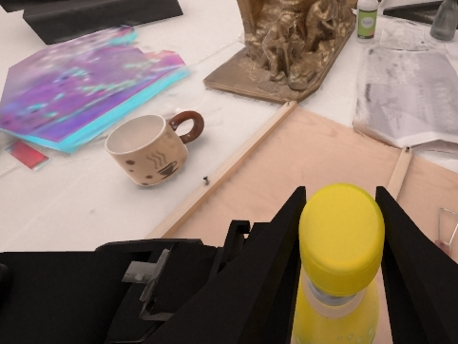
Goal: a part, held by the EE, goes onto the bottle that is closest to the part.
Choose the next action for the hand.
Tilt the part's back end 6° toward the bottom of the picture, pivoting on its lower end. Shift the part 2.6 mm left. Then slide it straight on.
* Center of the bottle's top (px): [334, 260]
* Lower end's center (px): [341, 244]
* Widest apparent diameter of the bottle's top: 71 px
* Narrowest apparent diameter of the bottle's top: 57 px
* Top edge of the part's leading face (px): [341, 204]
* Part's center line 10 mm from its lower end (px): [341, 231]
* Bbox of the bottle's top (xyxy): [306, 228, 363, 299]
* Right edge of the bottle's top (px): [363, 261]
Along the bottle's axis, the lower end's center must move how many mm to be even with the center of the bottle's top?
Hard to tell when looking along the axis: about 15 to 29 mm. A look from the side would settle it.
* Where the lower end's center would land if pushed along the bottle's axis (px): [340, 260]
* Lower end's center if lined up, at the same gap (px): [334, 244]
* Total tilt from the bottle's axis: 6°
